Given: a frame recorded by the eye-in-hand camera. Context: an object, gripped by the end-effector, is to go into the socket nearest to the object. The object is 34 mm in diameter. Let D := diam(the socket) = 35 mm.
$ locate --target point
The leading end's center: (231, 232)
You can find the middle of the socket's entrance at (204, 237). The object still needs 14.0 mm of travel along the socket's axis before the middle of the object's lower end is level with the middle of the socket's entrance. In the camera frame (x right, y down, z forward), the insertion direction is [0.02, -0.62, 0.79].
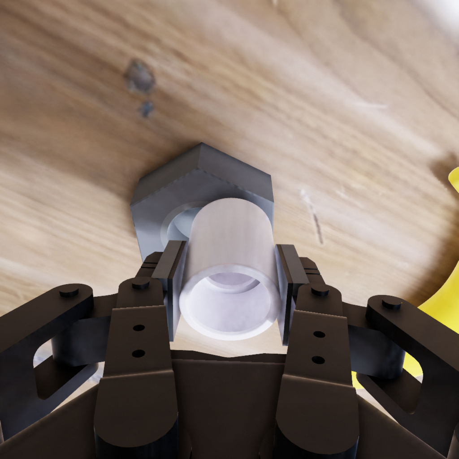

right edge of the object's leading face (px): (271, 235)
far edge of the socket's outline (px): (203, 265)
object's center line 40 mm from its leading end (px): (229, 298)
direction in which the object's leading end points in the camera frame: [0.02, -0.54, 0.84]
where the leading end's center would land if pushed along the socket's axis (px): (232, 213)

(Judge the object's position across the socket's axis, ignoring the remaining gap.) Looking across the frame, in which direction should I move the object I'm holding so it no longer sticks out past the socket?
To the left.

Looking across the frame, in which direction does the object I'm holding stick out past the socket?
To the right.

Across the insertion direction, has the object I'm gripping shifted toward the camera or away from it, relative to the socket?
It has shifted toward the camera.

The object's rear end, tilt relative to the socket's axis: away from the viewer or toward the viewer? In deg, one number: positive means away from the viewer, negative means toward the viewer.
-5
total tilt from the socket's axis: 5°
